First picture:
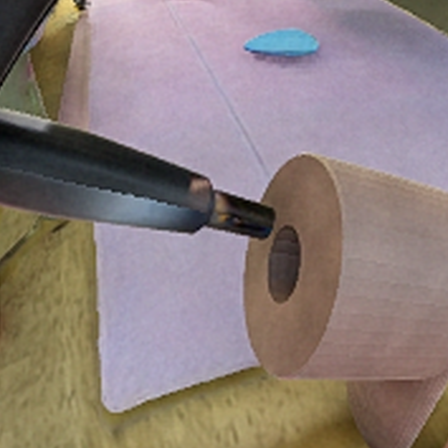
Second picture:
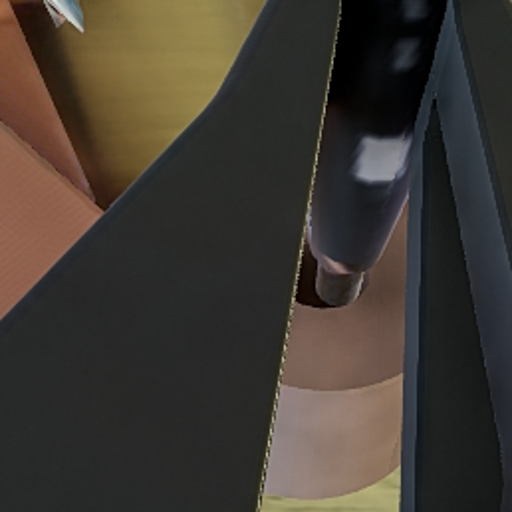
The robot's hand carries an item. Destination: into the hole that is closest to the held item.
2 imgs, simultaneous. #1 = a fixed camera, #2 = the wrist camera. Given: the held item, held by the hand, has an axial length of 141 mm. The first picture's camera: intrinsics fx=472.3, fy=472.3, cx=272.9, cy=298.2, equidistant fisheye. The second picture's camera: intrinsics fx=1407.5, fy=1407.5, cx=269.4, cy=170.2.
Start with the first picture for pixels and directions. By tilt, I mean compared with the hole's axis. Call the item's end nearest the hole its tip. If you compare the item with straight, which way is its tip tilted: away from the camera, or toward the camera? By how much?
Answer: Away from the camera, 5 degrees
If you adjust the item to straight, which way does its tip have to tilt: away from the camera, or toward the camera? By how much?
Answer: Toward the camera, 5 degrees
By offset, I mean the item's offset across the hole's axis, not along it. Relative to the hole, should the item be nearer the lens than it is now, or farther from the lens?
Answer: Farther
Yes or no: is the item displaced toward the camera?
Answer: Yes
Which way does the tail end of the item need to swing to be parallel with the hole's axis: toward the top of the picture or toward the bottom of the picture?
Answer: Down
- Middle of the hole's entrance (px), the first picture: (282, 264)
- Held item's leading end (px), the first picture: (266, 223)
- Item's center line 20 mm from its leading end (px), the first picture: (144, 189)
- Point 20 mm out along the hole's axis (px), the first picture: (163, 249)
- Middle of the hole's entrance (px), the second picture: (320, 267)
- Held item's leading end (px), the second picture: (337, 286)
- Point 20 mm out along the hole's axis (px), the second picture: (334, 170)
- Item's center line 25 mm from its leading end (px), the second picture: (357, 186)
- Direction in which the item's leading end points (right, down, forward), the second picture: [-0.04, 0.51, 0.86]
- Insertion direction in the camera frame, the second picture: [-0.06, 0.63, 0.77]
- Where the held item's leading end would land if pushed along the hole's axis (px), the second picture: (334, 308)
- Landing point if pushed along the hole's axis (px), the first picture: (294, 228)
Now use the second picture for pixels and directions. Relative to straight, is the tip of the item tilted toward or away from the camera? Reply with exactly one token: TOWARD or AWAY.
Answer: AWAY
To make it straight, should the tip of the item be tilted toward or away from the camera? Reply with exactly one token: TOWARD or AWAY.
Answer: TOWARD
